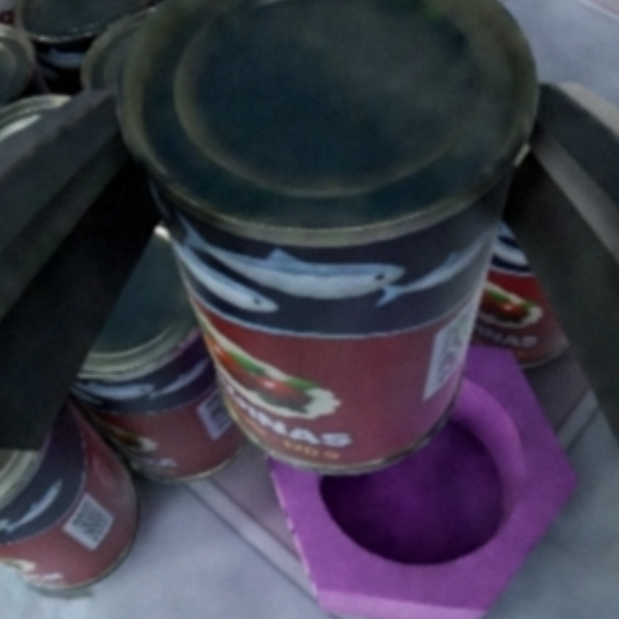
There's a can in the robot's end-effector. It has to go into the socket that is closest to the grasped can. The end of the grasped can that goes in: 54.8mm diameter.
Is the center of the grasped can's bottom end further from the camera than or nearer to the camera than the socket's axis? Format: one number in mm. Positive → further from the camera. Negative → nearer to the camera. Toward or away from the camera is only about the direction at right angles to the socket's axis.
6.3
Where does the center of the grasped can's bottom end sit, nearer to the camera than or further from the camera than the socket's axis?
further
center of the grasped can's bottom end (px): [340, 356]
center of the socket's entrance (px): [420, 463]
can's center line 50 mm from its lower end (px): [334, 226]
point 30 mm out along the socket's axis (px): [430, 423]
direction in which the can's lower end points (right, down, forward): [0.02, 0.56, 0.83]
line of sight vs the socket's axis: 19°
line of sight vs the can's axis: 25°
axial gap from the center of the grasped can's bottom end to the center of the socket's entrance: 49.1 mm
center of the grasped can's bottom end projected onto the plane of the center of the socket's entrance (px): [342, 434]
